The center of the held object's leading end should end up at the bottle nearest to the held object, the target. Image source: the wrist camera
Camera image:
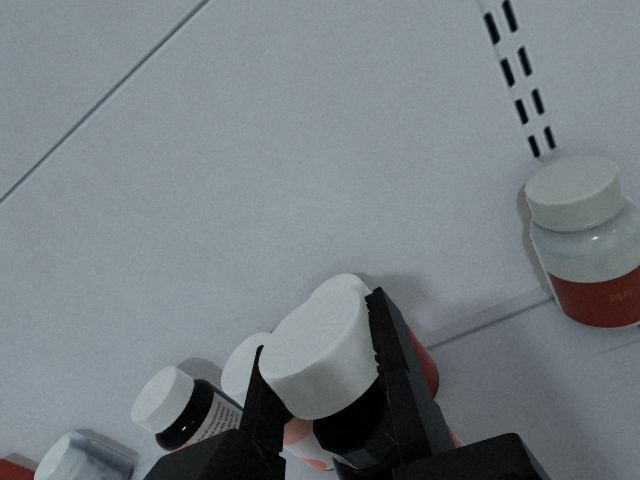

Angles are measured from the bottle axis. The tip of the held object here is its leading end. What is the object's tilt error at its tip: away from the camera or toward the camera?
The tip is off by 10° toward the camera.
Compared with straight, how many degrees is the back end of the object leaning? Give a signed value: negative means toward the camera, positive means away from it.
+10°
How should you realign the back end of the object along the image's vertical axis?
Tilt it down
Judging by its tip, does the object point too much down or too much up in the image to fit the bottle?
down
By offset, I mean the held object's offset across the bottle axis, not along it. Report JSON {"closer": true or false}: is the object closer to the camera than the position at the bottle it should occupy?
{"closer": true}
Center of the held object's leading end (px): (335, 363)
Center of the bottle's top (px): (348, 406)
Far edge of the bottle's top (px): (325, 383)
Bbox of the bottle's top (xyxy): [312, 366, 387, 454]
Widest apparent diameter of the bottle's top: 93 px
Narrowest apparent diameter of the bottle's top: 69 px
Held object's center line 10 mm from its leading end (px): (321, 344)
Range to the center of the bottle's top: 18.0 cm
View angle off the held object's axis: 58°
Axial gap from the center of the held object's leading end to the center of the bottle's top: 38.4 mm
